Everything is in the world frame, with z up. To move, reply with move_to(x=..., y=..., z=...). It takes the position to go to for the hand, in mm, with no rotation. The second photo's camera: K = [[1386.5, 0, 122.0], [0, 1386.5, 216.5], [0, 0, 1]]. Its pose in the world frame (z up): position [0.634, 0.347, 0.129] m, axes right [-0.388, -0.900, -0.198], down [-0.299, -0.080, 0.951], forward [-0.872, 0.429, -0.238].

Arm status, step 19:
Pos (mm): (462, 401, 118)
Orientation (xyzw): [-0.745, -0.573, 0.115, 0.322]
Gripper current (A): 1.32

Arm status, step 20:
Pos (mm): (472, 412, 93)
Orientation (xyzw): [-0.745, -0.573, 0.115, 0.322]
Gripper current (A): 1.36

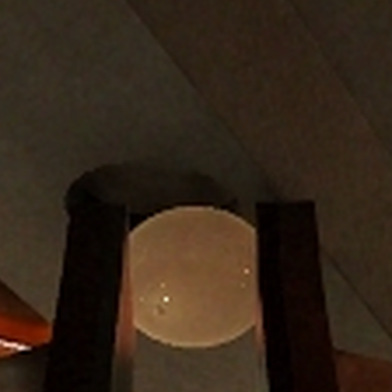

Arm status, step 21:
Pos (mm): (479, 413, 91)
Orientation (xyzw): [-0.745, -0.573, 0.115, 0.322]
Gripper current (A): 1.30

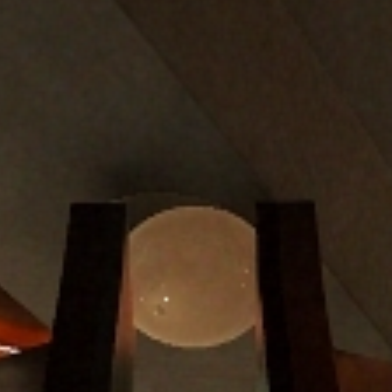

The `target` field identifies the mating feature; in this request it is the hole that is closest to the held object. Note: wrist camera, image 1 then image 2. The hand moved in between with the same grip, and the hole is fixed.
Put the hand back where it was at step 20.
move_to(x=472, y=412, z=93)
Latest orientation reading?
[-0.745, -0.573, 0.115, 0.322]
